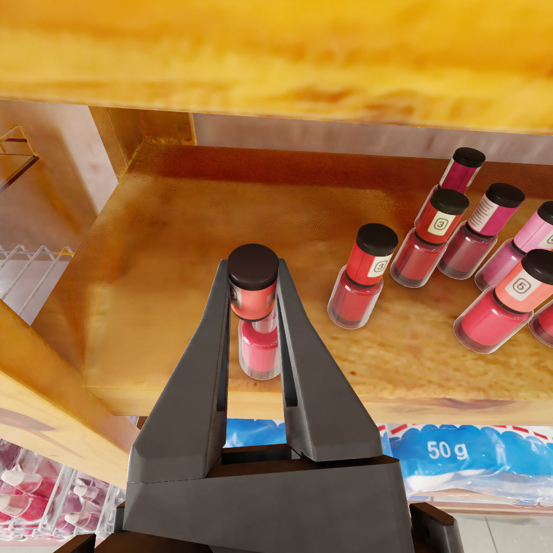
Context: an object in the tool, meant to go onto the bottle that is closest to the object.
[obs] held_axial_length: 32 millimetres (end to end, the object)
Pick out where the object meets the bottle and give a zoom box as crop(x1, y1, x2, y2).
crop(200, 230, 310, 340)
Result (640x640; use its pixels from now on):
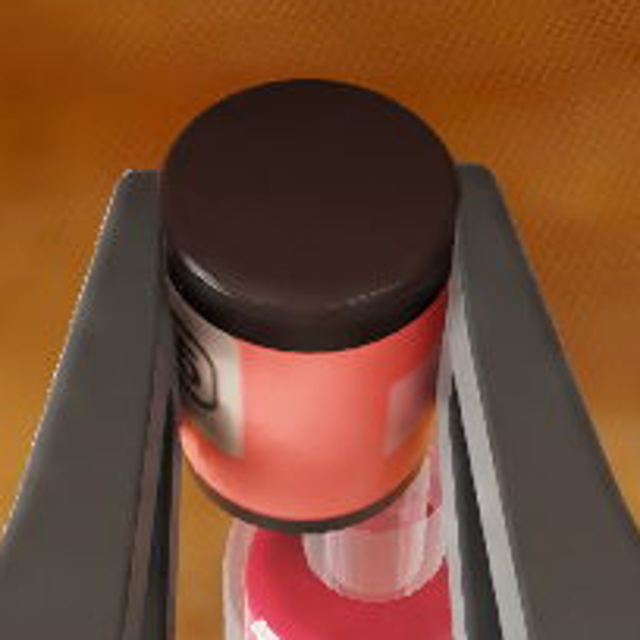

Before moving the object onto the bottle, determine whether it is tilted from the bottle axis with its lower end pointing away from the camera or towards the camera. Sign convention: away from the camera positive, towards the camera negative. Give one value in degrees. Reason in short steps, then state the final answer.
If it were straight, the object would be seen about 36° from end-on
It's seen about 32° from end-on
Its upper end leans 36 - 32 = 4° towards the camera, so its lower end points away from the camera
Answer: 4

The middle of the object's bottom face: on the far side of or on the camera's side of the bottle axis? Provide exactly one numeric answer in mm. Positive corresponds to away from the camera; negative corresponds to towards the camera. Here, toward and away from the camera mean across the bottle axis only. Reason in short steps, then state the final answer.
Lower end at (304, 422), bottle at (377, 468)
Gap along the axis ≈ 3.7 mm
Pushed straight on, it lands at (305, 448)
Its miss has a component of 19.2 px away from the camera
Scale that way ≈ 9.51 px/mm
Offset = 19.2 / 9.51 = 2.0 mm
Answer: 2.0

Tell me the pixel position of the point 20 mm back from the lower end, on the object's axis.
(308, 282)

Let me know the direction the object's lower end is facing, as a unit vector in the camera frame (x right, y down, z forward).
[-0.08, 0.61, 0.79]
